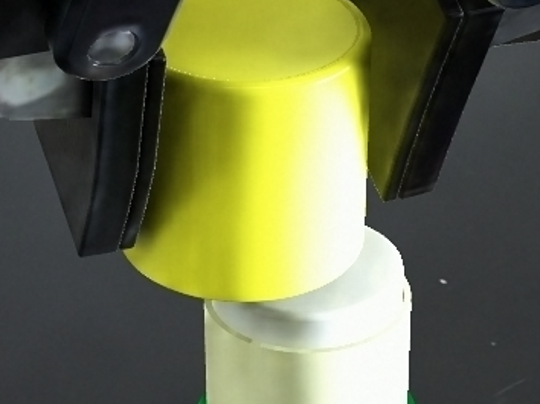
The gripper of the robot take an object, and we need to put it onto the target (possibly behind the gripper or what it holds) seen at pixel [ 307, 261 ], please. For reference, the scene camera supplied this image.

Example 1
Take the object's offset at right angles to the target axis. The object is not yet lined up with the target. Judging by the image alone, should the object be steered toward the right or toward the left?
Toward the right

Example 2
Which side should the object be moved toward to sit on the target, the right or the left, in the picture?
right

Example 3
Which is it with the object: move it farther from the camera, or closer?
Move it farther from the camera, 6.0 mm.

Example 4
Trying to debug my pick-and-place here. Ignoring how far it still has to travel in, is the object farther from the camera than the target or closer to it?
Closer

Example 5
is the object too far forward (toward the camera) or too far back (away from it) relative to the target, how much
too far forward, 6.0 mm
